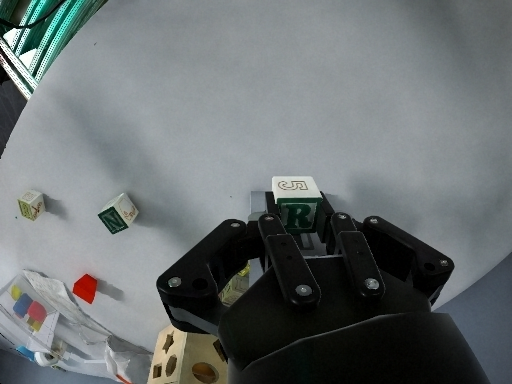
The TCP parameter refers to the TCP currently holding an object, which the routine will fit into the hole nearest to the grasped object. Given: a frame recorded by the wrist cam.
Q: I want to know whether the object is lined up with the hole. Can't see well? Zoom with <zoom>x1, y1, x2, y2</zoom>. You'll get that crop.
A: <zoom>250, 150, 360, 260</zoom>
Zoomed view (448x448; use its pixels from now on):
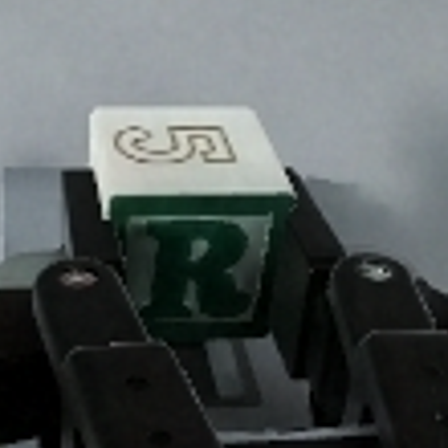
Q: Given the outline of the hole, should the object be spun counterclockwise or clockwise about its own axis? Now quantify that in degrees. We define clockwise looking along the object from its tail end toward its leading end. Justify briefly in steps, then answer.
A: Across its leading end, its midline runs from [90, 292] to [252, 288]
Matched to the hole, that would run from [90, 291] to [252, 288]
So it's rolled about 0°
So: 0°
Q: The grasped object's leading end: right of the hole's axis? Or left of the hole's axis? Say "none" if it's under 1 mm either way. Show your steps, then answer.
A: Leading end at [172, 290], hole at [150, 343]
Gap along the axis ≈ 11.6 mm
Pushed straight in, it lands at [165, 339]
Its miss has a component of 14.6 px right
Scale that way ≈ 5.24 px/mm
Offset = 14.6 / 5.24 = 2.8 mm
So: right
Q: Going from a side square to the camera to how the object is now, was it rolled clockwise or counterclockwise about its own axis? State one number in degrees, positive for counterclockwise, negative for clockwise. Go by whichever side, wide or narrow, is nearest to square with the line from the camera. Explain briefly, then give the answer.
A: Across its leading end, its midline runs from [90, 292] to [252, 288]
Square to the camera, that would run from [91, 281] to [254, 299]
So it's rolled about 12° counterclockwise
So: 12
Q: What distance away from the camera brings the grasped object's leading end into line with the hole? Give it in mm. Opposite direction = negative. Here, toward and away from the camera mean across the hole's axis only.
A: -1.7
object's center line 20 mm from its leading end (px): [182, 198]
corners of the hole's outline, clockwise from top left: [63, 294], [215, 295], [246, 396], [73, 398]
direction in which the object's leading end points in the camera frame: [0.00, 0.87, 0.50]
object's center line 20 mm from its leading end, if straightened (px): [185, 196]
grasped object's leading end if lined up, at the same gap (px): [156, 294]
